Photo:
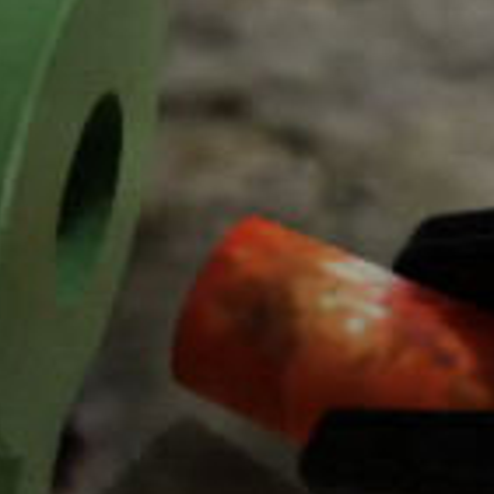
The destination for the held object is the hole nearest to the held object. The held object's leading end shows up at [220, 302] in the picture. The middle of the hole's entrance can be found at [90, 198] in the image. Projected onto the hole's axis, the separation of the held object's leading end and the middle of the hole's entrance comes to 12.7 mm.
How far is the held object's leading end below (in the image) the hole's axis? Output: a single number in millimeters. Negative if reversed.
7.0

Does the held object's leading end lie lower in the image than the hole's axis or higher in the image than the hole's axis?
lower

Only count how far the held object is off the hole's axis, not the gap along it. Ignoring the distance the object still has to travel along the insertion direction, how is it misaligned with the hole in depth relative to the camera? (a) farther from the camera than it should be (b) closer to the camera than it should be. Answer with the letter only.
a

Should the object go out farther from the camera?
No

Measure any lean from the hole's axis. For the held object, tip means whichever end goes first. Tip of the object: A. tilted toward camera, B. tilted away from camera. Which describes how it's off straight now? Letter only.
B

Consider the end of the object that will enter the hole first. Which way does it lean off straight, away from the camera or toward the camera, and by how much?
Away from the camera, 13°

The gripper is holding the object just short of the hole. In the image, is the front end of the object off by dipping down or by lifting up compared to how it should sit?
up

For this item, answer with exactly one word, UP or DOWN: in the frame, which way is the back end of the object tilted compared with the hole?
DOWN
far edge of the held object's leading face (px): [248, 310]
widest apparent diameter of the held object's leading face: 187 px
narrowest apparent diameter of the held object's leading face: 62 px
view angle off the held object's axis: 71°
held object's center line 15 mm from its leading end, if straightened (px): [377, 341]
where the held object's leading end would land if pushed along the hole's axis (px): [98, 272]
